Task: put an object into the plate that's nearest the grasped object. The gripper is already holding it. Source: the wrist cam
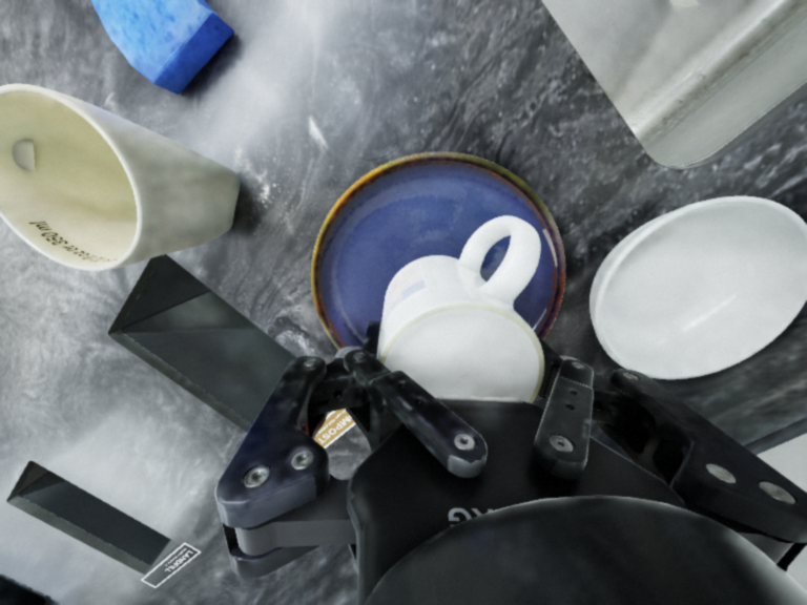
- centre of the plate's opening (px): (433, 293)
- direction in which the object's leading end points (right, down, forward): [-0.02, -0.37, 0.93]
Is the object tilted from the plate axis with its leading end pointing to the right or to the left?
left
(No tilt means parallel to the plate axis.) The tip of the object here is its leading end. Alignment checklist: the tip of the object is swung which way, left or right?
left
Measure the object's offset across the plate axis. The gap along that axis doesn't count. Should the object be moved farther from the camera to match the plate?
No
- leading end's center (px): (435, 305)
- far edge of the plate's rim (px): (440, 392)
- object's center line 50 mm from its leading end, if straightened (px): (437, 334)
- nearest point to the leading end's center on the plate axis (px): (433, 303)
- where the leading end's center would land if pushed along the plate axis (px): (434, 295)
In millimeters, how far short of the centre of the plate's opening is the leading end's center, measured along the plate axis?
Unclear at this size: roughly 21 to 46 mm. A closer look would settle it.
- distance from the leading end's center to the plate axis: 2 mm
